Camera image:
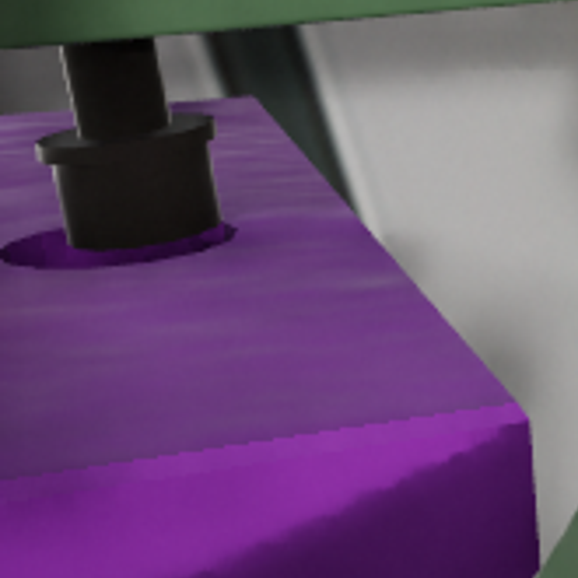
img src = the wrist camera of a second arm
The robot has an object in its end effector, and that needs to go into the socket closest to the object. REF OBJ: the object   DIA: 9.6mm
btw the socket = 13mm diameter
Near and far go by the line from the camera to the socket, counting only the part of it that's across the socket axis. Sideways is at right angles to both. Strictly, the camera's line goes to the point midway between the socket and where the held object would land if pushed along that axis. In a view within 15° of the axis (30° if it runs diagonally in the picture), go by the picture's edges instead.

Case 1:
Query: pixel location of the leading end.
[146, 231]
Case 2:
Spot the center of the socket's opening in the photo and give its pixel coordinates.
[119, 241]
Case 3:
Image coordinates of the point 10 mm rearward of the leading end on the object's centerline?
[111, 60]
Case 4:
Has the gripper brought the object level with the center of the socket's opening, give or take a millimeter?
Yes
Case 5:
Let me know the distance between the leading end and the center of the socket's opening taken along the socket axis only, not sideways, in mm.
0.5
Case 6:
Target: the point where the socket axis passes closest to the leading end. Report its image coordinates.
[118, 232]
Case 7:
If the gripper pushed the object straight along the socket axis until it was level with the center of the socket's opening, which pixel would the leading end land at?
[148, 240]
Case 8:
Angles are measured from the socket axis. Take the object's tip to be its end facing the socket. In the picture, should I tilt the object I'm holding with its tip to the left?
Yes
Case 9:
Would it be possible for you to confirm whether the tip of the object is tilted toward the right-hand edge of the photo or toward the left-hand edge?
It is tilted toward the right-hand edge.
